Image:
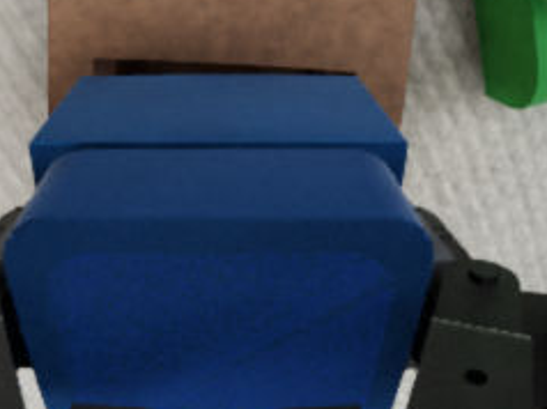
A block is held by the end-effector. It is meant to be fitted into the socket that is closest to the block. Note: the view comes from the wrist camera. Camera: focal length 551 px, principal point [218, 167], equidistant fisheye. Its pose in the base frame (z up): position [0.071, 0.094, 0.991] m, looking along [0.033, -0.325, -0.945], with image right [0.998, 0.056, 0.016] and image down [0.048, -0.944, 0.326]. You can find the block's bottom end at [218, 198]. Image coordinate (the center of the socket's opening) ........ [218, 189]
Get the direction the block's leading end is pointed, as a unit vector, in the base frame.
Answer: [0.01, 0.13, -0.99]
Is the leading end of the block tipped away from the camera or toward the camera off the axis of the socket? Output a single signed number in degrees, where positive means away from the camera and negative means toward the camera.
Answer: -7
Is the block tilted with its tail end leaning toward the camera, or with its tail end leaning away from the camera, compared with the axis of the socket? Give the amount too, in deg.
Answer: away, 7°
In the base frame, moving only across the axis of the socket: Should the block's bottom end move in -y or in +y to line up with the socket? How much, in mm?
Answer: -y, 0.3 mm
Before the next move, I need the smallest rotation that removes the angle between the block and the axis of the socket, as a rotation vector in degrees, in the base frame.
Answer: [-7, 1, 0]
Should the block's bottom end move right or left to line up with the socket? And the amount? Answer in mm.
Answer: 0.0 mm
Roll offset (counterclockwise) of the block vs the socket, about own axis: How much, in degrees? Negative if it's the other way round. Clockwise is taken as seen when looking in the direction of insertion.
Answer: 3
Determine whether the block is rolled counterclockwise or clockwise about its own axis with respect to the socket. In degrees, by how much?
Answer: counterclockwise, 3°
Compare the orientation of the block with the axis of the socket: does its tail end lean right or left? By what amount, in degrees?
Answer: left, 1°
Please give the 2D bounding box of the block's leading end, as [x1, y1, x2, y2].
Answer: [79, 76, 357, 296]
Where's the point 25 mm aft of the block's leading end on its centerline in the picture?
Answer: [218, 258]
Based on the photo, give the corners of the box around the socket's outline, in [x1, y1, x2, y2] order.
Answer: [93, 58, 356, 298]
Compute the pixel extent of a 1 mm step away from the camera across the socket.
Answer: 3.6
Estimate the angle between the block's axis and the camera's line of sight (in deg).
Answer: 30°
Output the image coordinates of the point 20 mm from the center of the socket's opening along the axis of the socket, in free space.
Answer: [219, 221]
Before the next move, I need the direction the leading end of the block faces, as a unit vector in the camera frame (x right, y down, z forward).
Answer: [0.00, -0.44, 0.90]
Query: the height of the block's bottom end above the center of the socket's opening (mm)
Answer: 7.3 mm
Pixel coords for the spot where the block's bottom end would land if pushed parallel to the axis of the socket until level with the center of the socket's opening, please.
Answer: [218, 188]
